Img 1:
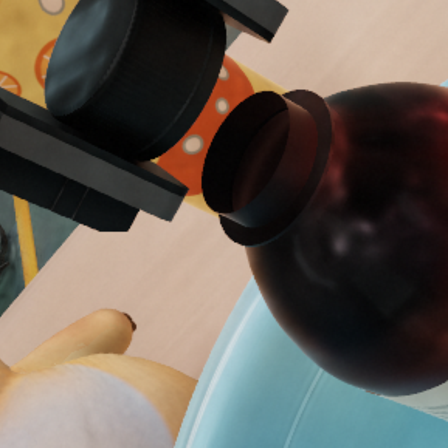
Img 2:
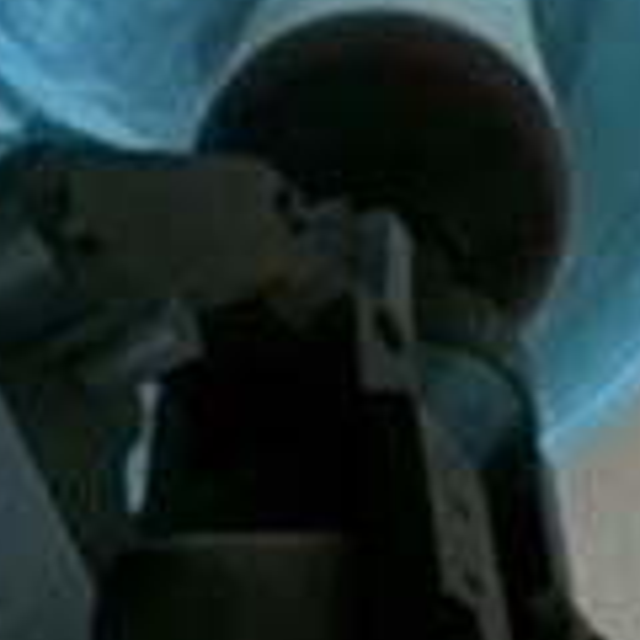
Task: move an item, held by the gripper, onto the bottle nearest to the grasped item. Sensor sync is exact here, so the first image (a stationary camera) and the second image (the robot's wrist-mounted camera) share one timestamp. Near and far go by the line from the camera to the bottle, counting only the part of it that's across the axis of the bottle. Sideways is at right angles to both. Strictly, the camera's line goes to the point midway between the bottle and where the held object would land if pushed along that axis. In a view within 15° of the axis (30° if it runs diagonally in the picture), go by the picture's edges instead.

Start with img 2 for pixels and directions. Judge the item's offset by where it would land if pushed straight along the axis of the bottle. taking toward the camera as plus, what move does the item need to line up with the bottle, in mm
+1.3 mm
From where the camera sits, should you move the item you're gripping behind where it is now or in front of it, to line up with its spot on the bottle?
In front
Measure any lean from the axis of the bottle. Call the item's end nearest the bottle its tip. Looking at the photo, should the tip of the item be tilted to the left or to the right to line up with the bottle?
To the right.
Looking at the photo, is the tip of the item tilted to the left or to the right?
To the left.
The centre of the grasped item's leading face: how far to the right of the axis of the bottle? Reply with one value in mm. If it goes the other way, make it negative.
+6.5
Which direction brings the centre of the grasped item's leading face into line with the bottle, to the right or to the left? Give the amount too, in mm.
6.5 mm left
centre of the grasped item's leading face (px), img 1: x=172, y=83
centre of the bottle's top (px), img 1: x=271, y=166
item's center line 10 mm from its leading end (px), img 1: x=126, y=58
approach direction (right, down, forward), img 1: [0.71, 0.34, 0.62]
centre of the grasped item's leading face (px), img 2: x=413, y=388
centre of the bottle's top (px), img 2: x=371, y=300
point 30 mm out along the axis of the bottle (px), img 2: x=361, y=398
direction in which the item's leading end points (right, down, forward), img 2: [-0.02, -0.35, 0.94]
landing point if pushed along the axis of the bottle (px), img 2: x=416, y=312
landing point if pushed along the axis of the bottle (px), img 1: x=272, y=137
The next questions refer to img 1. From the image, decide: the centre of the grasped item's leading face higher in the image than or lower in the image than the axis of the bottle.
higher
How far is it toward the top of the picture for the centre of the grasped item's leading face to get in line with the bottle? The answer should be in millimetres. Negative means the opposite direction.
-4.9
